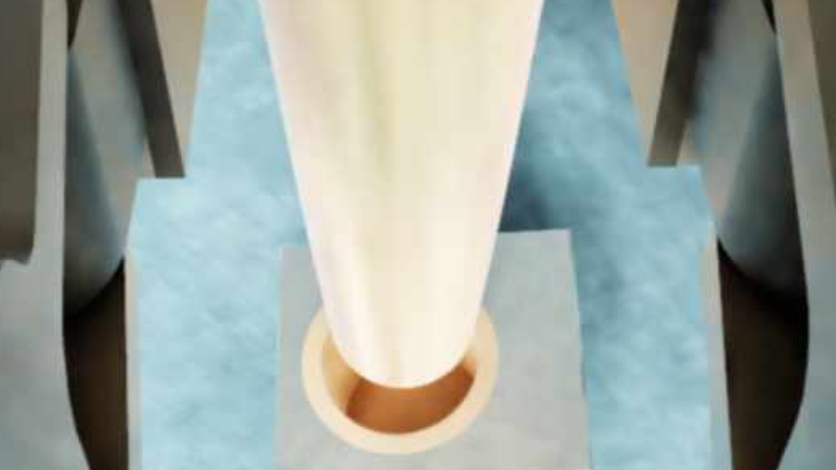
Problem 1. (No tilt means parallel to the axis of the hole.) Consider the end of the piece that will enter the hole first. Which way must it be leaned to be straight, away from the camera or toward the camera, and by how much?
Toward the camera, 10°
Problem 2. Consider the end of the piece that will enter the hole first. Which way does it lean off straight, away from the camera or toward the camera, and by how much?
Away from the camera, 10°
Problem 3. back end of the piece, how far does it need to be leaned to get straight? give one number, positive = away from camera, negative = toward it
+10°
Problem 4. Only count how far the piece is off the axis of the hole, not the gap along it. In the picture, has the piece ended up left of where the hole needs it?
No
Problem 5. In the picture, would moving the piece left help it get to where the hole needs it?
Yes
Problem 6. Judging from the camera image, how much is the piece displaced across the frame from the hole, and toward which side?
2.2 mm toward the right
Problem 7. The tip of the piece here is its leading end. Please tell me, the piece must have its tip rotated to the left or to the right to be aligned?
To the right.
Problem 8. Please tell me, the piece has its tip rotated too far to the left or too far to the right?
Too far to the left.
